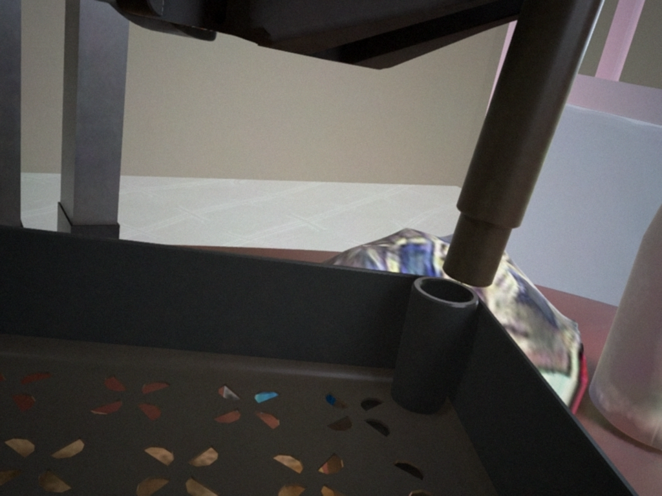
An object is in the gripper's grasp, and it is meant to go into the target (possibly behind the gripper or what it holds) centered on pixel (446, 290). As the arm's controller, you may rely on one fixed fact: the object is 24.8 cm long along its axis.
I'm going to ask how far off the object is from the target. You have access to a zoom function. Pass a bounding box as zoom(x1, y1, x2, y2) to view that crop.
zoom(370, 150, 610, 390)
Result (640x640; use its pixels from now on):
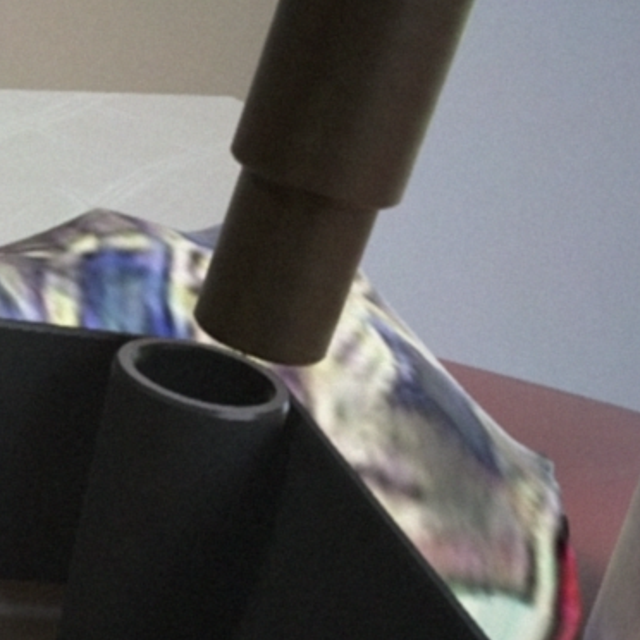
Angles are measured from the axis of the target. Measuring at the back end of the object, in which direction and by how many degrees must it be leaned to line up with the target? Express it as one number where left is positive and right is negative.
+4°
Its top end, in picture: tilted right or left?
right
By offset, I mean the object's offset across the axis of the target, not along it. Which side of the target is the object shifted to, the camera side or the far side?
The far side, 1 mm.
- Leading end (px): [257, 338]
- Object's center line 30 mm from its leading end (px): [358, 47]
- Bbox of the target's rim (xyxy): [133, 344, 272, 406]
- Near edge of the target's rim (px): [195, 399]
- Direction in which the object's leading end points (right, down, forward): [-0.24, 0.92, 0.32]
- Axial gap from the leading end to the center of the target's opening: 5 mm
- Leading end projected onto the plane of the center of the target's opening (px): [245, 380]
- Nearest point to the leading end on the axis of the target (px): [214, 331]
